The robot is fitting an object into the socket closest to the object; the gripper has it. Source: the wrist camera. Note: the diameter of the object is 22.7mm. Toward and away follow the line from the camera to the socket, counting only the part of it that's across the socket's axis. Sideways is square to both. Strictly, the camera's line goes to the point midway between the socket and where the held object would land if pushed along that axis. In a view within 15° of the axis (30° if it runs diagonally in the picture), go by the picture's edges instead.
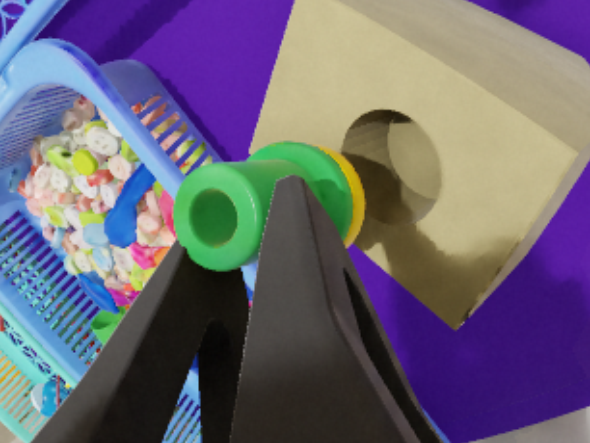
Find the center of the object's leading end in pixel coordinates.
(309, 203)
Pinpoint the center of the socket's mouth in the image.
(388, 168)
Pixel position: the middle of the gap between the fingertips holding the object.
(257, 225)
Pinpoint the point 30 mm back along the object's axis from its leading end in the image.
(217, 217)
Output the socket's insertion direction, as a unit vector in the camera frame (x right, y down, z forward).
[0.70, -0.23, 0.68]
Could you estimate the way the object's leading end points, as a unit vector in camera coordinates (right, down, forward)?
[0.49, 0.01, 0.87]
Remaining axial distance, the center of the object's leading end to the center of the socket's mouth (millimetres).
17.9 mm
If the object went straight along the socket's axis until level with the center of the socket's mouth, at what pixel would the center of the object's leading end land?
(364, 178)
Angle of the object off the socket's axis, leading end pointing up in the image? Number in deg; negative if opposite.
-6
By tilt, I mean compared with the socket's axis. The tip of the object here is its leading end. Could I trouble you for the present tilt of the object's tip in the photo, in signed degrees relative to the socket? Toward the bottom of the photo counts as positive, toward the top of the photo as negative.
+6°
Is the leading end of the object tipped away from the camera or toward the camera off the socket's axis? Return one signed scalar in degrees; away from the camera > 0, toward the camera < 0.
+21
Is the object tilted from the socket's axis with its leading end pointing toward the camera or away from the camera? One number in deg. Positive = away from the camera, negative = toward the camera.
+21
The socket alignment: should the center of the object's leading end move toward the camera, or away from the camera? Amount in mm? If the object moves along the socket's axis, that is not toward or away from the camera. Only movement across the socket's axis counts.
Toward, 6.7 mm
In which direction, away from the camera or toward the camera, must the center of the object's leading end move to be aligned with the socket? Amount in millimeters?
Toward, 6.7 mm
